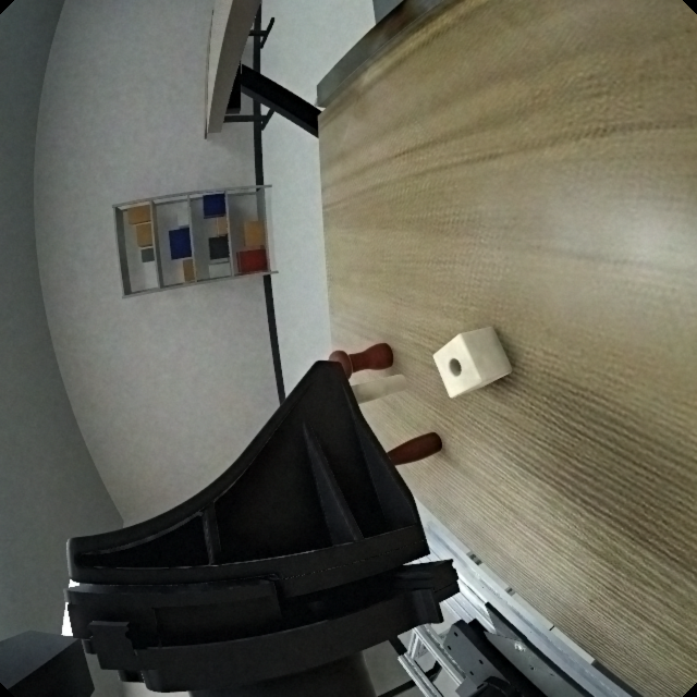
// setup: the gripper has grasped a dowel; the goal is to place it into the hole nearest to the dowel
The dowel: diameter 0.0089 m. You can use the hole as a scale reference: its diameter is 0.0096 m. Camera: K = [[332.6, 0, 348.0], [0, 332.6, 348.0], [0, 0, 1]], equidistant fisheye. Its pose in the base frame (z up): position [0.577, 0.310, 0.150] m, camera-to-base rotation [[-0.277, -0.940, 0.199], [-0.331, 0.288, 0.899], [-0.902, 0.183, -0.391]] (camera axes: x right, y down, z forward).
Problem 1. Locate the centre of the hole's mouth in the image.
(454, 367)
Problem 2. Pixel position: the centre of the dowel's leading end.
(401, 382)
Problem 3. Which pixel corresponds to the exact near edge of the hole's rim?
(460, 366)
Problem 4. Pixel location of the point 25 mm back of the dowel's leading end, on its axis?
(363, 392)
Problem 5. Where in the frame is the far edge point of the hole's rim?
(448, 369)
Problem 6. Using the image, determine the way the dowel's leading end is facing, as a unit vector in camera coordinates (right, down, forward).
[0.79, -0.12, 0.60]
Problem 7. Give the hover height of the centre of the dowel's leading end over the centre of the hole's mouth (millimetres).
36.1 mm
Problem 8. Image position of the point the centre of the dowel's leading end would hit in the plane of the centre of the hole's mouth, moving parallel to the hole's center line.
(454, 367)
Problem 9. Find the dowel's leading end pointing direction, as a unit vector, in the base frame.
[0.01, 0.25, -0.97]
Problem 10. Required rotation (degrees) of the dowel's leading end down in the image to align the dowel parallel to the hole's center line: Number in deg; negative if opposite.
0
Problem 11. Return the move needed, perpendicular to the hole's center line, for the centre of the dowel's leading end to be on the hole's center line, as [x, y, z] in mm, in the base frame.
[-0.1, -0.1, 0.0]
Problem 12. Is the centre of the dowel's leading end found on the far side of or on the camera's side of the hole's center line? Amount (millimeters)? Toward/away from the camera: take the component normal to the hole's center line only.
far side, 0.1 mm
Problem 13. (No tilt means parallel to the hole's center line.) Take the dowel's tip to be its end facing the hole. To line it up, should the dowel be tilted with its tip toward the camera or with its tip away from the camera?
Tilt it 14° with its tip toward the camera.
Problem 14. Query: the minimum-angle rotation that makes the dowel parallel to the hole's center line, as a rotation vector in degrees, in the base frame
[-14, 1, 0]
